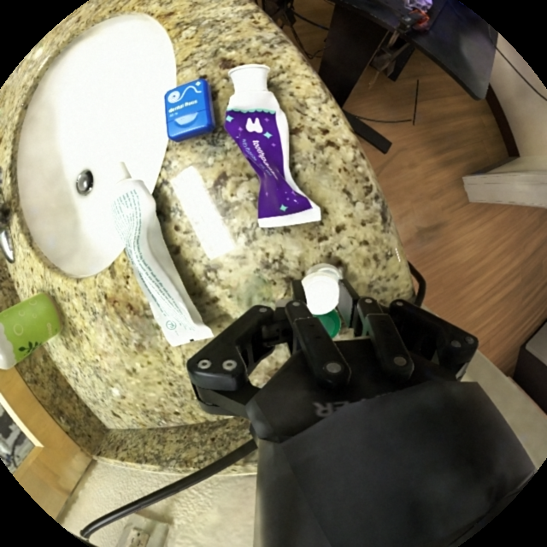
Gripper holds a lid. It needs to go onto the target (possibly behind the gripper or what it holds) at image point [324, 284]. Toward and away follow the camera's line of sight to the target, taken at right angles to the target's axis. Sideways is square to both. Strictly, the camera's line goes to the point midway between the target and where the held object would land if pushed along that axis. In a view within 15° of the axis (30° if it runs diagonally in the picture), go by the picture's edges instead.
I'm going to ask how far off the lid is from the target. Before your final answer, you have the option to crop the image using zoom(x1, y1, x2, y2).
zoom(270, 240, 370, 340)
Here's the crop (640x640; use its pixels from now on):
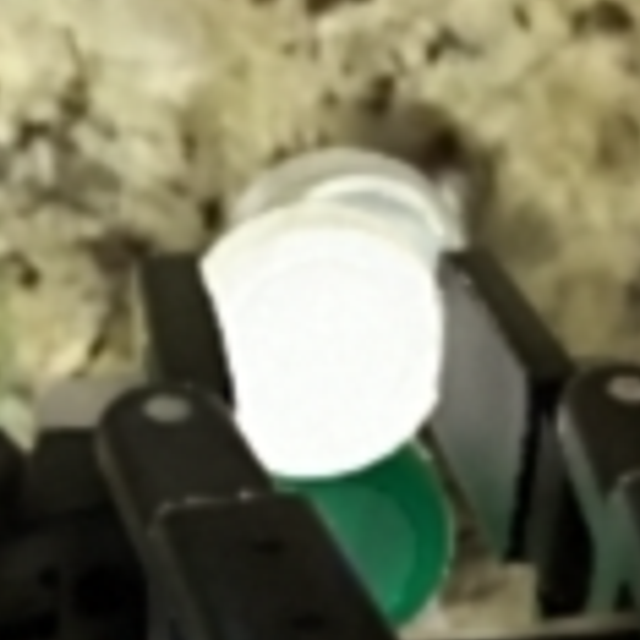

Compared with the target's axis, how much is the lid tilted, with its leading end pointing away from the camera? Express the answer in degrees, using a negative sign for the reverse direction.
-2.9

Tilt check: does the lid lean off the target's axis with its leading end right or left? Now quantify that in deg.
Left, 0.5 degrees

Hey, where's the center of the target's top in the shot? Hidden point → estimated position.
(350, 286)

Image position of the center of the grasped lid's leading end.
(309, 331)

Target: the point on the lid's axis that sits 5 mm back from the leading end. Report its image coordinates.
(316, 347)

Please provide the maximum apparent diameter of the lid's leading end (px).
265 px

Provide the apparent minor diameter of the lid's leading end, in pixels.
242 px

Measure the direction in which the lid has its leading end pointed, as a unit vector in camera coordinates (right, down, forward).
[0.02, -0.31, 0.95]

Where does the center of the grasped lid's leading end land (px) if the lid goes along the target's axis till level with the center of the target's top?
(301, 309)

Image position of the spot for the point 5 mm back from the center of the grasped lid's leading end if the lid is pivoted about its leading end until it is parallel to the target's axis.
(315, 346)

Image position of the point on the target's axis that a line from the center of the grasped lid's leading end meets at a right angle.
(361, 307)
